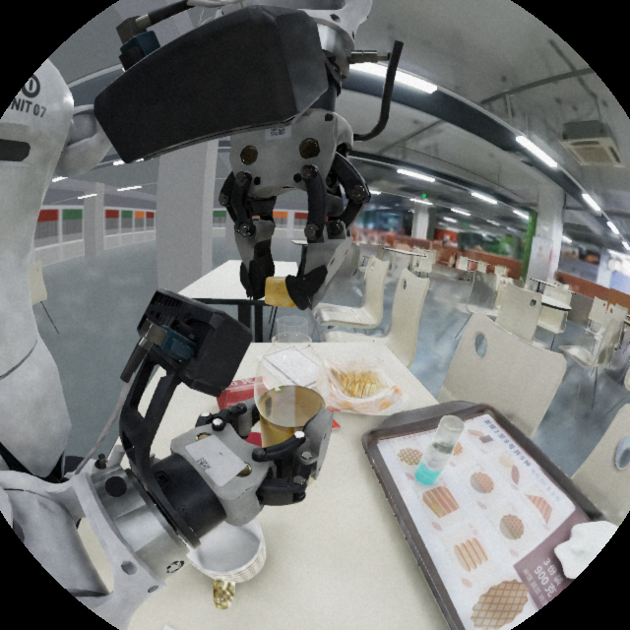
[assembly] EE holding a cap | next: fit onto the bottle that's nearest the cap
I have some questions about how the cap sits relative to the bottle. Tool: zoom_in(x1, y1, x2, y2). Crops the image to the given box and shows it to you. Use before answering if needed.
zoom_in(230, 250, 330, 350)
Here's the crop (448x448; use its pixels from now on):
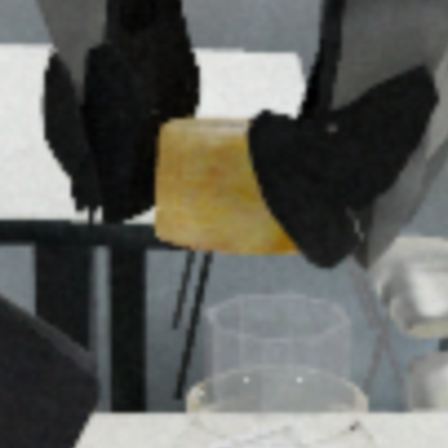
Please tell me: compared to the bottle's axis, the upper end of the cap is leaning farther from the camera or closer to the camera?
farther
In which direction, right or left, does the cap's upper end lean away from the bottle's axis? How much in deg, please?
1° right
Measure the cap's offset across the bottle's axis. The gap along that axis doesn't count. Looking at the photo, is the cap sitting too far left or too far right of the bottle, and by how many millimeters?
Too far left, 4.8 mm
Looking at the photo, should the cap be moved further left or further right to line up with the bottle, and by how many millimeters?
Further right, 4.8 mm
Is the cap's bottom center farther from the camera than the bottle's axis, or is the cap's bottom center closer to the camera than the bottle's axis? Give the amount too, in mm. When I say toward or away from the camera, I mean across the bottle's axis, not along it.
3.0 mm closer
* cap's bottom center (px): [248, 235]
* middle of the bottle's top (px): [277, 315]
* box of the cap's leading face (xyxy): [155, 217, 343, 255]
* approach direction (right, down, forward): [-0.05, 0.94, 0.33]
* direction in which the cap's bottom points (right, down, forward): [-0.07, 0.97, 0.24]
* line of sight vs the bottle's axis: 69°
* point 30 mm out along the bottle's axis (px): [282, 133]
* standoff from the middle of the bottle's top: 14.4 mm
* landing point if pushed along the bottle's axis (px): [247, 321]
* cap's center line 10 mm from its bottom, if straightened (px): [250, 172]
